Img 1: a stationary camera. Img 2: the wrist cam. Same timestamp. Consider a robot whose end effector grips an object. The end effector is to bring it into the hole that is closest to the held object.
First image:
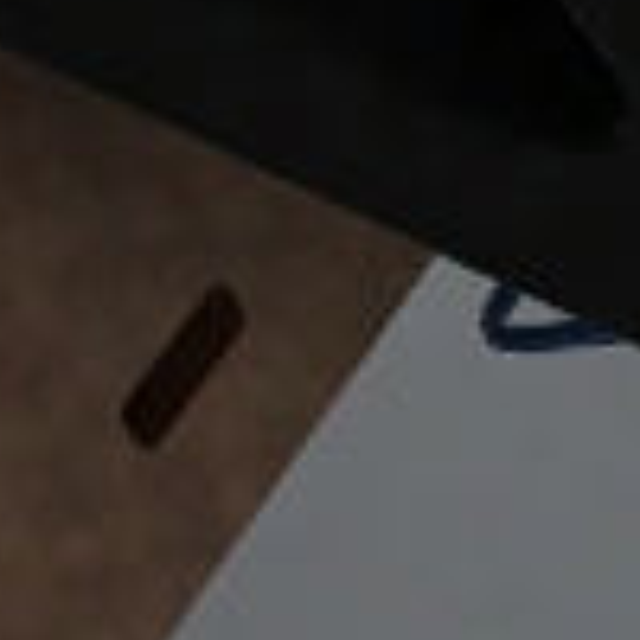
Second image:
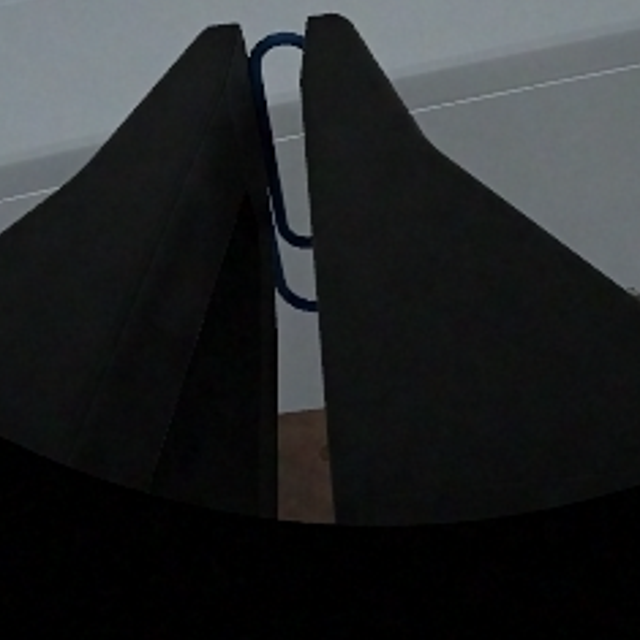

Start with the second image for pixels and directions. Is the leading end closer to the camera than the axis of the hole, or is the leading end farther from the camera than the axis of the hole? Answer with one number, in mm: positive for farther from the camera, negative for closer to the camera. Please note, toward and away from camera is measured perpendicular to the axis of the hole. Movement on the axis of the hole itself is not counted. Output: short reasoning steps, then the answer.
The second image: leading end at (320, 311), hole at (364, 448)
The first image: leading end at (497, 293), hole at (184, 365)
Let g be the gap along the axis, d the offset away from the second image's camera, and s the offset to the right in the second image
s ≈ -0.4 mm
In the second image it looks 13.0 mm out along the axis: 0.76 g + 0.64 d = 13.0
In the first image it looks 0.0 mm across the axis (down is positive): 0.71 d + 0.71 s = 0.0
Solving: g = 16.8 mm, d = 0.4 mm
So: 0.4
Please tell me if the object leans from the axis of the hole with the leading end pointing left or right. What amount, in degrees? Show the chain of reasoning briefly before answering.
Leading end at (320, 311)
20 mm back along its center line: (288, 119)
If it were straight, that would be at (265, 123)
The difference has a component of 23.1 px right
At about 12.01 px/mm, that's 23.1 / 12.01 = 1.9 mm
Its rear end leans asin(1.9 / 20) = 5° that way, so its leading end points left
So: left, 5°
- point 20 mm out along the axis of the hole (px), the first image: (555, 280)
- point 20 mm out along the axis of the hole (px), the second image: (317, 282)
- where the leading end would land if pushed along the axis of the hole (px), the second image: (359, 446)
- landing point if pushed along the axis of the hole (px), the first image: (194, 363)
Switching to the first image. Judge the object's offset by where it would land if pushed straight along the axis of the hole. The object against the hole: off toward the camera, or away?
away
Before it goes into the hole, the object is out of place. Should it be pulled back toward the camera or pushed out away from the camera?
Pulled back
